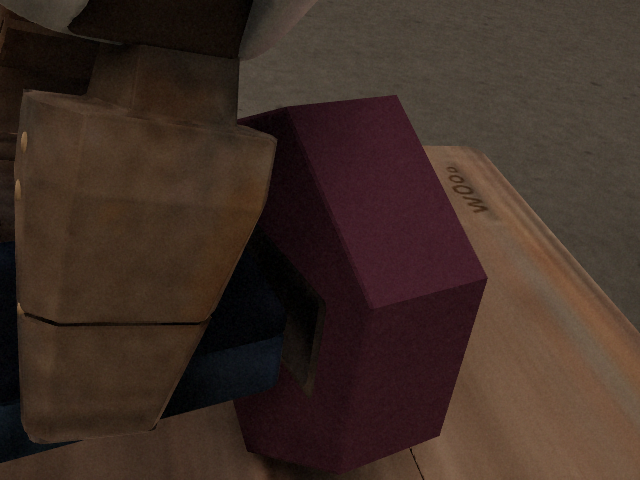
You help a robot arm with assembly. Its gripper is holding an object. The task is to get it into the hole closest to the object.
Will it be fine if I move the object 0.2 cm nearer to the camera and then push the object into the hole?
No. Tilt the object's rear end 2.2 degrees toward the bottom of the picture and 3.6 degrees nearer to the camera, pivoting on its leading end. Roll it 2.3 degrees anticlockwise, as seen from its rear end. Then make that move, and slide it straight in.
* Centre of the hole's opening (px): x=264, y=287
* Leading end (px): x=250, y=292
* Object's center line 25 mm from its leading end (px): x=174, y=307
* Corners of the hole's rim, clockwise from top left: x=227, y=195, x=319, y=301, x=305, y=389, x=221, y=275
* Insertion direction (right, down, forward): [0.86, -0.18, 0.48]
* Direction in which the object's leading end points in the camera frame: [0.89, -0.15, 0.43]
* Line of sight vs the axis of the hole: 66.0 degrees
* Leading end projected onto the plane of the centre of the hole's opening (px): x=262, y=290
